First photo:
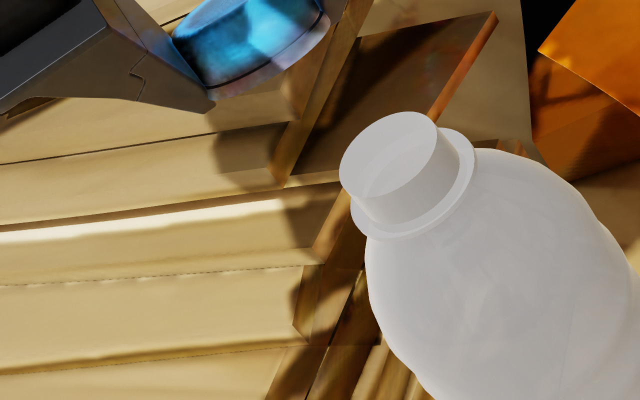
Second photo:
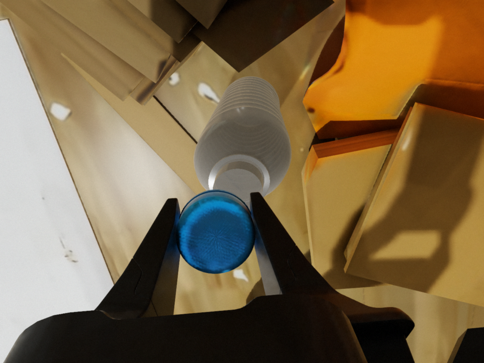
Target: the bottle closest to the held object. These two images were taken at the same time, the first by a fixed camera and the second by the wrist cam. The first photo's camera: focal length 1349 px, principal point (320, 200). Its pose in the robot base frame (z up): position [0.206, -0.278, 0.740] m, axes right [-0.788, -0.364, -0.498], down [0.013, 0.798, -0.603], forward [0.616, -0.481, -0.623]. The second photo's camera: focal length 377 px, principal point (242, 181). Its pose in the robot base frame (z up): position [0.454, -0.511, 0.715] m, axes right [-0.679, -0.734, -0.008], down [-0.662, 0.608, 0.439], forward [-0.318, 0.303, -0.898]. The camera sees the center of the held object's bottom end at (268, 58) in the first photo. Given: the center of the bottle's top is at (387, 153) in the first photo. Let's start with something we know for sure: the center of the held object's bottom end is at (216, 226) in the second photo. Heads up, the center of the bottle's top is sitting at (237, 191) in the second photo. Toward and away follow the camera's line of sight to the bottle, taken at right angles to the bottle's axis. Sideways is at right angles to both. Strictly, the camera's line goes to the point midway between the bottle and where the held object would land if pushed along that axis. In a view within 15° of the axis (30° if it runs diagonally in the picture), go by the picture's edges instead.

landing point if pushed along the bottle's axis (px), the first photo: (353, 167)
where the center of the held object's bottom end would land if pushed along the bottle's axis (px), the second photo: (221, 185)
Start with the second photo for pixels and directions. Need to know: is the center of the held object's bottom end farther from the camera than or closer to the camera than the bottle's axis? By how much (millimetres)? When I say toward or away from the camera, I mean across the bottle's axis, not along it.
3 mm closer
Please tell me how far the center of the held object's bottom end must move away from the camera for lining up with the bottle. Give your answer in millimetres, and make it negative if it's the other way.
3
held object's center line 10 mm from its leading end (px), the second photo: (216, 232)
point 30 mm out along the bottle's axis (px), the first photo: (324, 69)
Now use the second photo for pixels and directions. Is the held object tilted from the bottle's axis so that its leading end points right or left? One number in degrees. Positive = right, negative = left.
-3
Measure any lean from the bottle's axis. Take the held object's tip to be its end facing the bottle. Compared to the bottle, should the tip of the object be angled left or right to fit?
Right.
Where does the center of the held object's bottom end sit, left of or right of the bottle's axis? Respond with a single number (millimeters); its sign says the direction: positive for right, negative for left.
-9
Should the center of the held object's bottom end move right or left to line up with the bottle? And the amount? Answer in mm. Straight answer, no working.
9 mm right
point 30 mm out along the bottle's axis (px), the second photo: (236, 222)
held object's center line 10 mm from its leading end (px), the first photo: (244, 21)
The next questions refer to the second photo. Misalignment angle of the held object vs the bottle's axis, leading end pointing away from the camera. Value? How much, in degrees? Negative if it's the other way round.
19
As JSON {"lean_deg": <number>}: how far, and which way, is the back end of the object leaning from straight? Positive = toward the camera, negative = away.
{"lean_deg": 19}
